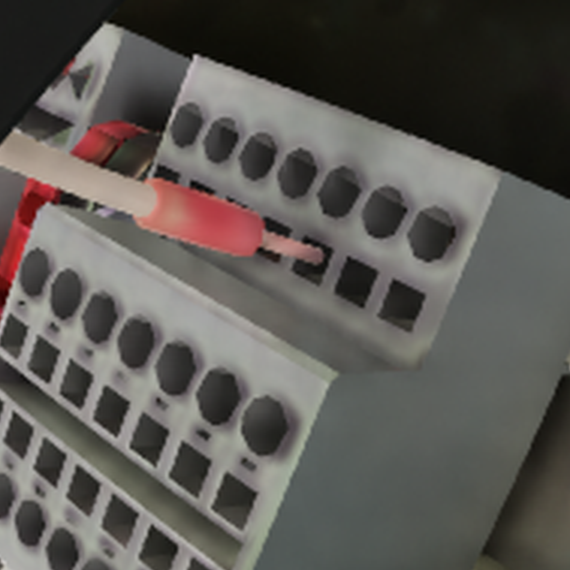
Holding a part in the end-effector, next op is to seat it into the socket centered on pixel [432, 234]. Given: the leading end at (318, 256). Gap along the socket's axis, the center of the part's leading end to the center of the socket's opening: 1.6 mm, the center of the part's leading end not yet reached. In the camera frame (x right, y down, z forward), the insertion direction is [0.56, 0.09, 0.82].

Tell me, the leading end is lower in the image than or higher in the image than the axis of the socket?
Lower

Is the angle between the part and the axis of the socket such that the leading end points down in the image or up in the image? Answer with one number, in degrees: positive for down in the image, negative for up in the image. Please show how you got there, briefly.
Leading end at (318, 256)
30 mm back along its center line: (58, 176)
If it were straight, that would be at (49, 209)
The difference has a component of 33.8 px up in the image
At about 15.76 px/mm, that's 33.8 / 15.76 = 2.1 mm
Its rear end leans asin(2.1 / 30) = 4° that way, so its leading end points down in the image
Answer: 4

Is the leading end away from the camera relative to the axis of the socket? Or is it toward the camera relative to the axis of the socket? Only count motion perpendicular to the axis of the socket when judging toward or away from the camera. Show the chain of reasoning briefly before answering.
Leading end at (318, 256), socket at (432, 234)
Gap along the axis ≈ 1.6 mm
Pushed straight in, it lands at (328, 258)
Its miss has a component of 96.1 px away from the camera
Scale that way ≈ 10.05 px/mm
Offset = 96.1 / 10.05 = 9.6 mm
Answer: Away
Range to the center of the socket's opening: 8.6 cm
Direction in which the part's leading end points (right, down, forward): [0.54, 0.16, 0.83]
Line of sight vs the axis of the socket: 30 degrees
